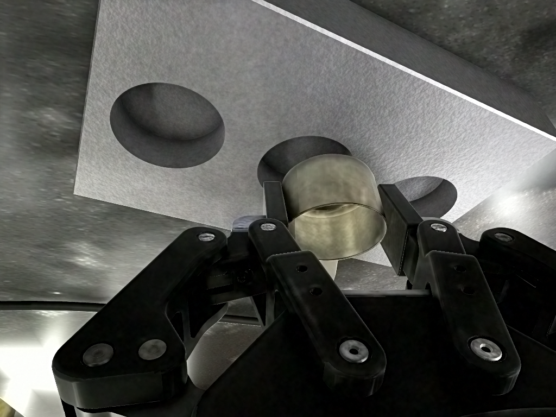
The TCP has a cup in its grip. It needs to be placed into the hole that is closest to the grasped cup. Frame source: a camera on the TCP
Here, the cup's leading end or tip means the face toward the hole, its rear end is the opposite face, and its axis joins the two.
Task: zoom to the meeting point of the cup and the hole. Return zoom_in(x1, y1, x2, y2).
zoom_in(230, 60, 450, 280)
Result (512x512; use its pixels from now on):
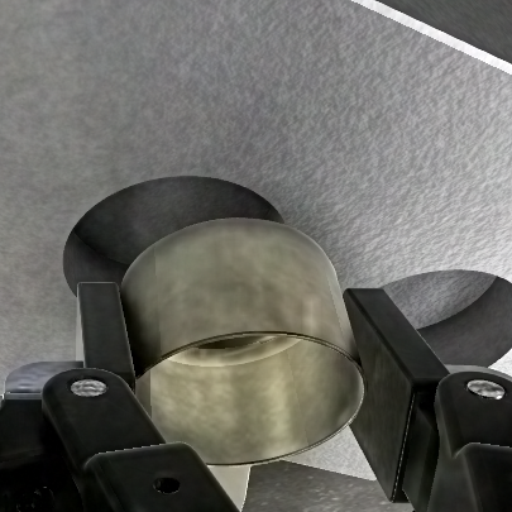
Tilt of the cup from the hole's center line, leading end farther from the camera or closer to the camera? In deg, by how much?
1° closer
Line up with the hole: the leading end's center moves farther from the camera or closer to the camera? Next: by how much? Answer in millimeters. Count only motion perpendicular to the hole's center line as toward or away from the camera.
4 mm closer
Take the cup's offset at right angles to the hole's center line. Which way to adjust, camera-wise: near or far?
Near.
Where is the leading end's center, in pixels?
[223, 281]
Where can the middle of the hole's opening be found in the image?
[176, 260]
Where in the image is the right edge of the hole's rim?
[290, 244]
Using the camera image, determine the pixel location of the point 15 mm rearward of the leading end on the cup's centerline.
[233, 347]
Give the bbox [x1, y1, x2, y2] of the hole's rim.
[63, 176, 289, 330]
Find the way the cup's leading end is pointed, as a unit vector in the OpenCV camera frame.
[-0.04, -0.80, 0.59]
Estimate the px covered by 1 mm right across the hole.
5.4
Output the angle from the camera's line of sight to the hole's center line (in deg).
48
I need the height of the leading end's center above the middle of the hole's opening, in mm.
3
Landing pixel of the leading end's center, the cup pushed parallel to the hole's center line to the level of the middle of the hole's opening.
[221, 268]
